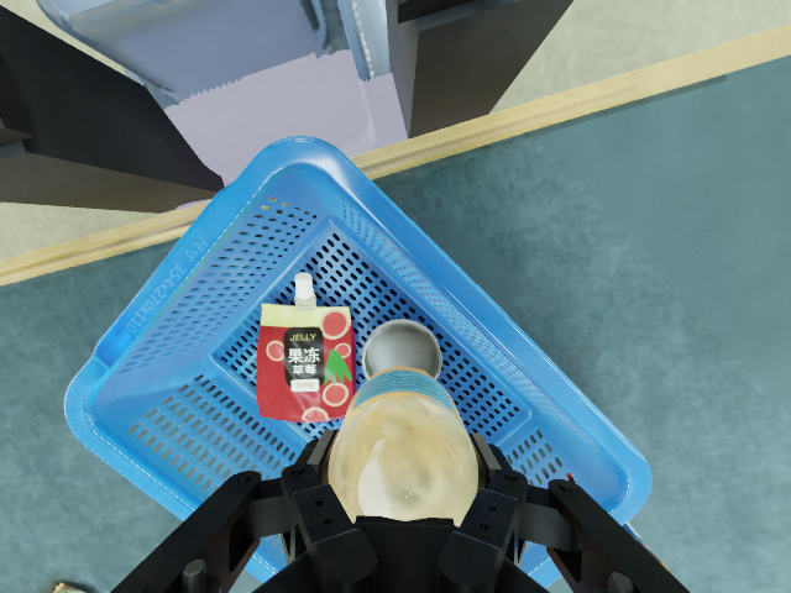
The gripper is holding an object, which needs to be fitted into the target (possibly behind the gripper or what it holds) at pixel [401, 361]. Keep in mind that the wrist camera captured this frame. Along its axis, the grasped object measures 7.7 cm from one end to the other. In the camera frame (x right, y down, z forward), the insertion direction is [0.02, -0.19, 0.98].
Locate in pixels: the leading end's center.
(402, 414)
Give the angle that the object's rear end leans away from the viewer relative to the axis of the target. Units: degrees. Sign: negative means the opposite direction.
-8
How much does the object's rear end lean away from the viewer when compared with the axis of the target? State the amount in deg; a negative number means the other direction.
-8
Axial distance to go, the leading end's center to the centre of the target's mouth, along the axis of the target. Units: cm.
Can't tell exactly from this far: probably 5.90 to 8.90 cm. A closer look would help.
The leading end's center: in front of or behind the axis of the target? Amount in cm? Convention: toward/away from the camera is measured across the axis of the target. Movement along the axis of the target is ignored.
behind, 0.37 cm
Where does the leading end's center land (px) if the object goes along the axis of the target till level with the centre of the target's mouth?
(401, 365)
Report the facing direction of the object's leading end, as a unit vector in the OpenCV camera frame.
[0.01, -0.06, 1.00]
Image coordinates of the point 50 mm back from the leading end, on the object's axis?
(402, 456)
